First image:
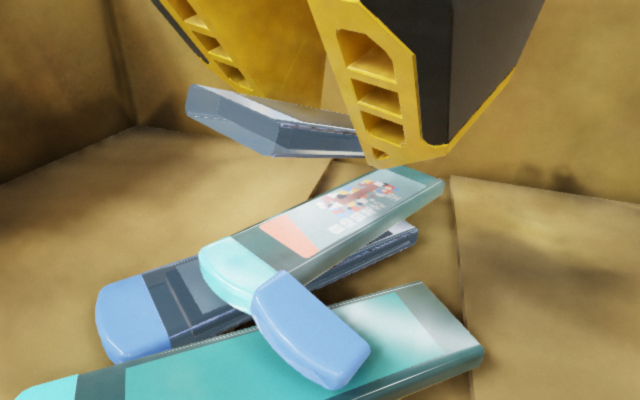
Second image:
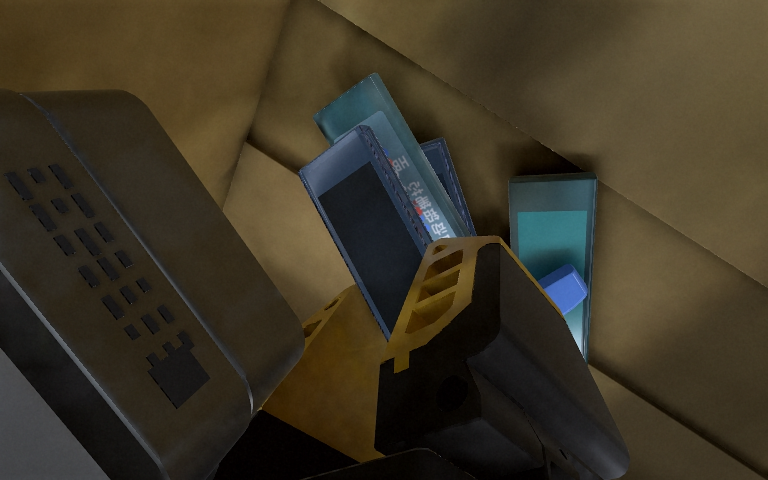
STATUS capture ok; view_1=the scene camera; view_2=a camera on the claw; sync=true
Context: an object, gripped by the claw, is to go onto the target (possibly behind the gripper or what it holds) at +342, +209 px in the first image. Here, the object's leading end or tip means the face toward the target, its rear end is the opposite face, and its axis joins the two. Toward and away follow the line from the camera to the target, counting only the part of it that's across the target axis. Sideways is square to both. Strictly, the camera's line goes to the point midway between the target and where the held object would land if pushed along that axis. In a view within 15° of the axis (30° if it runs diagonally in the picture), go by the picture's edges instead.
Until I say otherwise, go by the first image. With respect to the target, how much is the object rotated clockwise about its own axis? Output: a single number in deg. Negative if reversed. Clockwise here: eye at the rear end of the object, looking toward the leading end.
-4
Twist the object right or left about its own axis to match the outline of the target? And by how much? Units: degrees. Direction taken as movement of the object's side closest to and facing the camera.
4° left
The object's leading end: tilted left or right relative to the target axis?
Left
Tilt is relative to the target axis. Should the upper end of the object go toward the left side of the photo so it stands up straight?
Yes
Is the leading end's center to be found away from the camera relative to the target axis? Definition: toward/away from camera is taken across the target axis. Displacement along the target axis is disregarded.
No
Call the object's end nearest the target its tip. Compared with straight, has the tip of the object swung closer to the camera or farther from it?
closer
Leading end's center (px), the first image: (339, 143)
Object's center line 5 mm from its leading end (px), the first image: (343, 129)
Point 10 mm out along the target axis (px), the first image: (344, 186)
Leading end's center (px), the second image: (405, 272)
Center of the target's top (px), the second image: (415, 223)
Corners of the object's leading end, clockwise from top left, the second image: (308, 171), (370, 124), (515, 388), (437, 412)
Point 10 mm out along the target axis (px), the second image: (408, 234)
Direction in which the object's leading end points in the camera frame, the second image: [0.42, -0.17, 0.89]
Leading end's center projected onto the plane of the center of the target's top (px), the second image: (424, 235)
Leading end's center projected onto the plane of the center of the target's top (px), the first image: (332, 215)
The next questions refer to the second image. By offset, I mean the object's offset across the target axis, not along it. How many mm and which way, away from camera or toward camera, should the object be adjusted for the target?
2.9 mm toward the camera.
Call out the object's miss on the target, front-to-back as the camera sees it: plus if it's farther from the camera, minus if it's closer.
+2.9 mm
